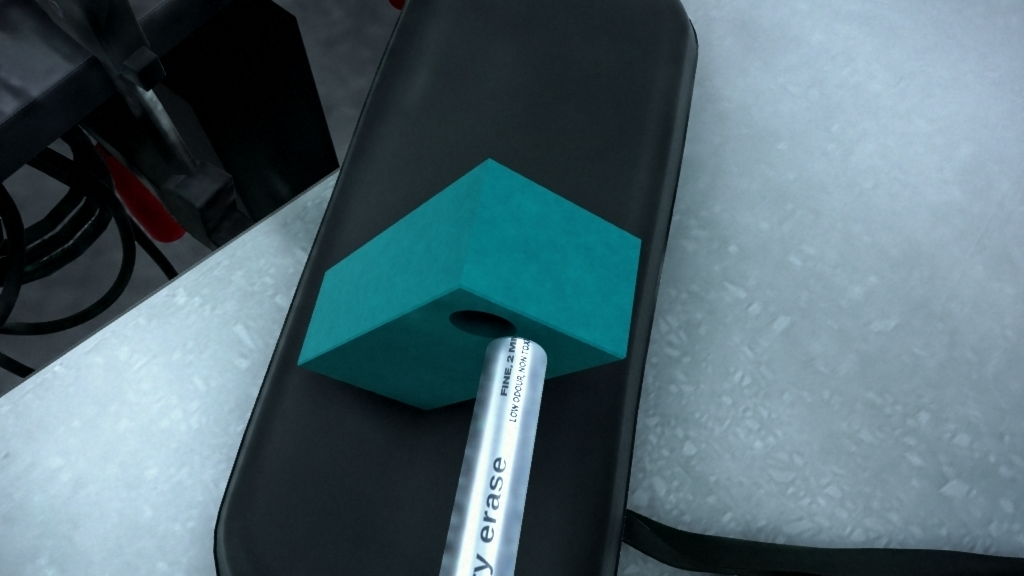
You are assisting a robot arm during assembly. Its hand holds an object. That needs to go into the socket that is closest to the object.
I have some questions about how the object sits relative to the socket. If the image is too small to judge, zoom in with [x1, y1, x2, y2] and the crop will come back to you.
[320, 226, 670, 576]
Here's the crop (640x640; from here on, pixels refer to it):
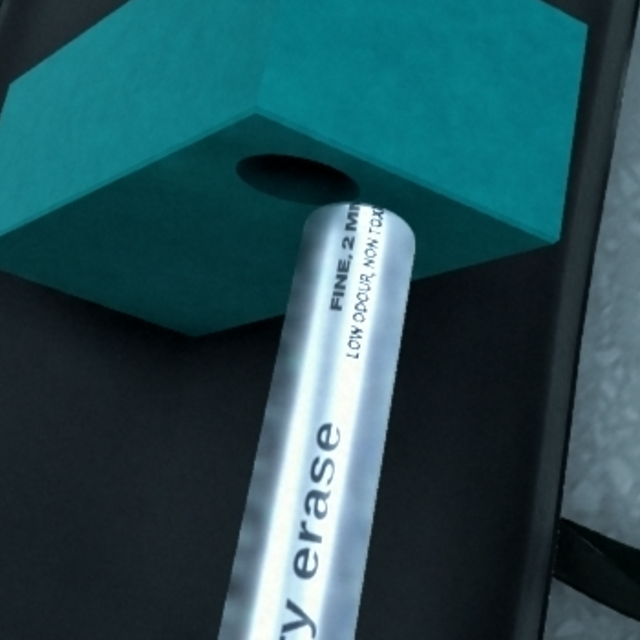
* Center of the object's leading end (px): [361, 228]
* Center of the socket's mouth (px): [297, 180]
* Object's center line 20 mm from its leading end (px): [324, 430]
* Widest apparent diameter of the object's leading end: 113 px
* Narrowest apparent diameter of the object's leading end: 57 px
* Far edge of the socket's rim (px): [294, 202]
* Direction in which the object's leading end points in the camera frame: [0.16, -0.80, 0.57]
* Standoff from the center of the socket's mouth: 0.006 m
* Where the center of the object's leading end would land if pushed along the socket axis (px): [372, 171]
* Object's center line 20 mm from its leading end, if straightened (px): [319, 443]

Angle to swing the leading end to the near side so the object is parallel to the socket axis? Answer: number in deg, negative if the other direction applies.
11.3

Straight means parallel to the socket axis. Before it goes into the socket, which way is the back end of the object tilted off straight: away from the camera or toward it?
The back end is tilted 11.3° toward the camera.

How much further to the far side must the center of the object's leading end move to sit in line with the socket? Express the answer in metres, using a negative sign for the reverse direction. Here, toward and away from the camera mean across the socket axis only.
0.006

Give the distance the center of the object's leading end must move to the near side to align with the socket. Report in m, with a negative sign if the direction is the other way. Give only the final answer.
-0.006

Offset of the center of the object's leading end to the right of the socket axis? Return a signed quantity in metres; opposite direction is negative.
0.007

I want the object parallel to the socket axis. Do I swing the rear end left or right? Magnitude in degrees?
0.2° left
